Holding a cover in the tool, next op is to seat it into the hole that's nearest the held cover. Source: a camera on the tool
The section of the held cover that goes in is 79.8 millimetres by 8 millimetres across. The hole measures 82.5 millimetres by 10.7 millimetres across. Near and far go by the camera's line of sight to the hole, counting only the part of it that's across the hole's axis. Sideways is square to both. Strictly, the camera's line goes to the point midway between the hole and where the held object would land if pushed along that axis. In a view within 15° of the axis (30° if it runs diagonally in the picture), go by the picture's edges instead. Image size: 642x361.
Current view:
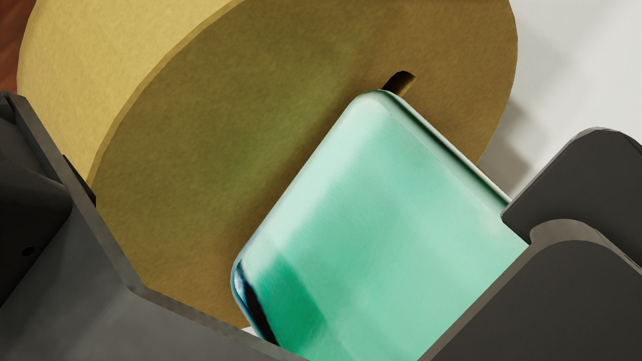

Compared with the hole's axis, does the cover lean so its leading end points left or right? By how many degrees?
2° left

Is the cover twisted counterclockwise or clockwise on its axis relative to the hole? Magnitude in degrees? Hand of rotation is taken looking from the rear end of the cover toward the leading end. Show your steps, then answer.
Across its leading end, its midline runs from [234, 265] to [363, 92]
Matched to the hole, that would run from [232, 265] to [365, 93]
So it's rolled about 2° counterclockwise
Answer: 2° counterclockwise

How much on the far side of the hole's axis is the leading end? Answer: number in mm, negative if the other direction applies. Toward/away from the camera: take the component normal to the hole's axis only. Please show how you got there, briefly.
Leading end at [296, 182], hole at [324, 172]
Gap along the axis ≈ 4.7 mm
Pushed straight in, it lands at [288, 172]
Its miss has a component of 21.6 px closer to the camera
Scale that way ≈ 1.86 px/mm
Offset = 21.6 / 1.86 = 11.6 mm
Answer: -11.6

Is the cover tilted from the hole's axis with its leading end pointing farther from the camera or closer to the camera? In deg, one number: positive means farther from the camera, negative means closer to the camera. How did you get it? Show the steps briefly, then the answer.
If it were straight, the cover would be seen about 55° from end-on
It's seen about 53° from end-on
Its rear end leans 55 - 53 = 2° closer to the camera, so its leading end points farther from the camera
Answer: 2
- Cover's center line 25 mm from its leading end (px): [341, 237]
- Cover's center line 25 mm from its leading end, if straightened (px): [339, 240]
